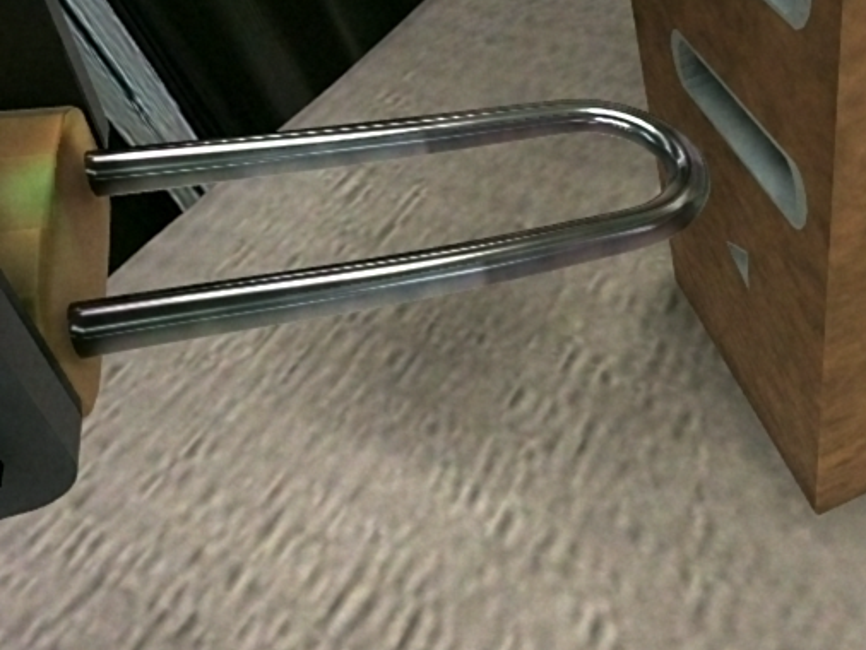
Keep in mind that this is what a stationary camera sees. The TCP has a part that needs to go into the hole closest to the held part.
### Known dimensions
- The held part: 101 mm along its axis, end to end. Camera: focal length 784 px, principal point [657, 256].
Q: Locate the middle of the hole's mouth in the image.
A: [730, 121]

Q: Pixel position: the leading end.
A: [696, 152]

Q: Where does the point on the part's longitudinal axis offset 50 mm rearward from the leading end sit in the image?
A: [296, 210]

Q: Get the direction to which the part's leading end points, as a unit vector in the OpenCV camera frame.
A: [0.90, -0.18, 0.39]

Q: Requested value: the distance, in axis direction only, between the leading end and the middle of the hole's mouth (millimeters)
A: 6 mm

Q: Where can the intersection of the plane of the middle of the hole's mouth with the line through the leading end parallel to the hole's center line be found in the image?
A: [736, 137]

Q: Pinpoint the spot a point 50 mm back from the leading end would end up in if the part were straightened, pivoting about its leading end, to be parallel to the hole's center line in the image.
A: [329, 285]

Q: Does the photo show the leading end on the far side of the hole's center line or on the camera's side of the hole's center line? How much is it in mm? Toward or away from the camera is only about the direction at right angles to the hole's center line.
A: 0 mm

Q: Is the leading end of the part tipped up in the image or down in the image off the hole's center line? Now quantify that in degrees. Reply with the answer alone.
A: Down, 10.5 degrees

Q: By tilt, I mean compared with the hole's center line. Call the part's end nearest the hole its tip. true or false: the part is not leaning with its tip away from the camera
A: false

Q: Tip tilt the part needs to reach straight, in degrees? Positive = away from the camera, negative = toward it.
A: -11.9°
